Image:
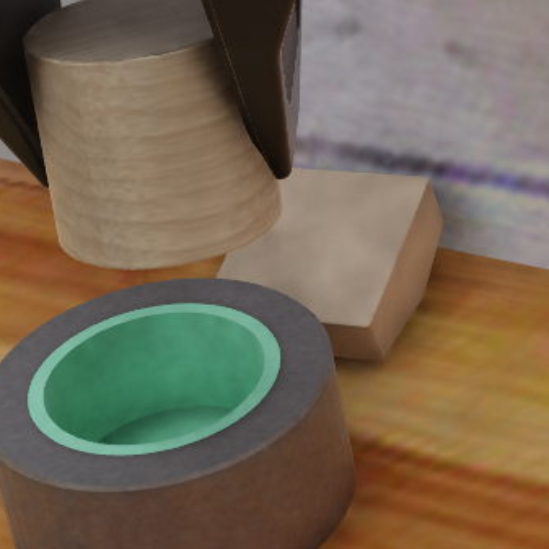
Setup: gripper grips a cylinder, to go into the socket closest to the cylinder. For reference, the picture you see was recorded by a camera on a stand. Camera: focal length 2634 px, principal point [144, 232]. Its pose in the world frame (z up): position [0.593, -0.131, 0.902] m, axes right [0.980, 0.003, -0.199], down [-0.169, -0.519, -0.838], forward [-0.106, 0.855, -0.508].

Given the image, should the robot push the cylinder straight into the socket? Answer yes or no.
No. Tilt the cylinder's top 3° to the left and 8° toward the viewer, pivoting on its lower end. Shift the cylinder 7 mm to the left and 11 mm away from the viewer. Then guide it straight in.
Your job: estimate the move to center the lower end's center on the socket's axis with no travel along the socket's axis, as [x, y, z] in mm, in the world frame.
[-8.6, 10.1, 0.0]
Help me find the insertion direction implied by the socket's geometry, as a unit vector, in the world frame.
[0.00, 0.00, -1.00]
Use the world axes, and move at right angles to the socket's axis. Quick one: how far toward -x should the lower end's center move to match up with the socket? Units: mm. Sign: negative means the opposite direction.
9
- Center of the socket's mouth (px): [153, 376]
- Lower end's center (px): [170, 223]
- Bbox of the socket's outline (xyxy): [43, 312, 264, 445]
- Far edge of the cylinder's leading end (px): [159, 183]
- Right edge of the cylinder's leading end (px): [282, 203]
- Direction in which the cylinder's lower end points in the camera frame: [0.15, 0.91, 0.38]
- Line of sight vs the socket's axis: 56°
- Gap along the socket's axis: 31 mm
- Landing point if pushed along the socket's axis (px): [213, 407]
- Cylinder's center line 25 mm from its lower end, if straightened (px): [133, 62]
